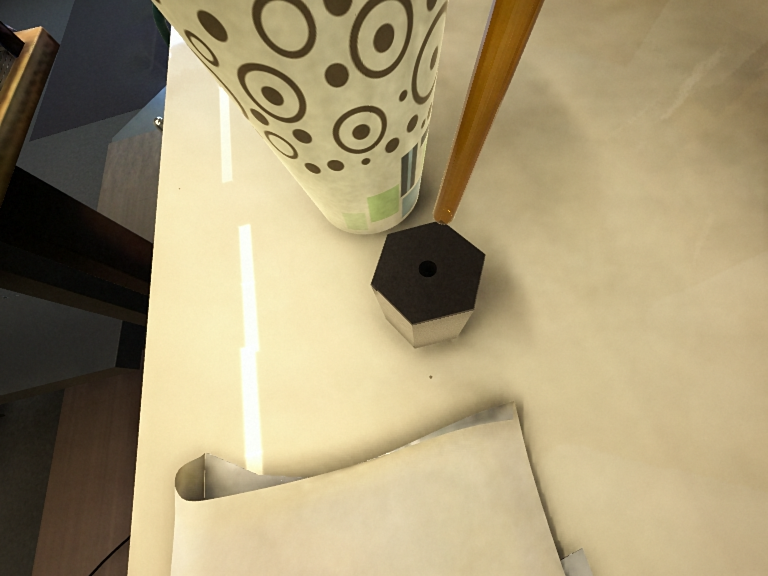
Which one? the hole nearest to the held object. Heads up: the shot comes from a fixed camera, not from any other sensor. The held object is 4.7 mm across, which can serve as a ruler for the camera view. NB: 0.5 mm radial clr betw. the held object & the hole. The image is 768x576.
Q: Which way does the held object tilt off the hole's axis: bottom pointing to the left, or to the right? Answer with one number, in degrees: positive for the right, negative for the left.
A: -7
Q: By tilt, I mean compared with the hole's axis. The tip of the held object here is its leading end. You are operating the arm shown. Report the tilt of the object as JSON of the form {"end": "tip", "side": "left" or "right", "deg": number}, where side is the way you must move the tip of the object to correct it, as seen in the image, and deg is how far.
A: {"end": "tip", "side": "right", "deg": 7}
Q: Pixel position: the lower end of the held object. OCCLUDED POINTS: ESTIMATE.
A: (442, 216)
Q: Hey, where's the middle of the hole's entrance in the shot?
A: (427, 268)
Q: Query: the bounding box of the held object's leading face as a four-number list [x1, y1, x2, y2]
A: [432, 207, 453, 226]
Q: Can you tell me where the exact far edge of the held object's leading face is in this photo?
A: (443, 207)
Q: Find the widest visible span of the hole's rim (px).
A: 19
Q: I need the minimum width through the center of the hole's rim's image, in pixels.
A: 17
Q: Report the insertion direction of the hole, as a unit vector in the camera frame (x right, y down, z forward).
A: [0.12, 0.35, 0.93]
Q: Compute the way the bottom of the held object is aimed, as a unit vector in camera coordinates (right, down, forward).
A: [0.00, 0.34, 0.94]
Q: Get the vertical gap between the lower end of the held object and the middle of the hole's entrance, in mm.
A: 29.1
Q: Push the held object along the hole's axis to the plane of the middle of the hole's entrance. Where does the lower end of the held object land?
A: (436, 271)
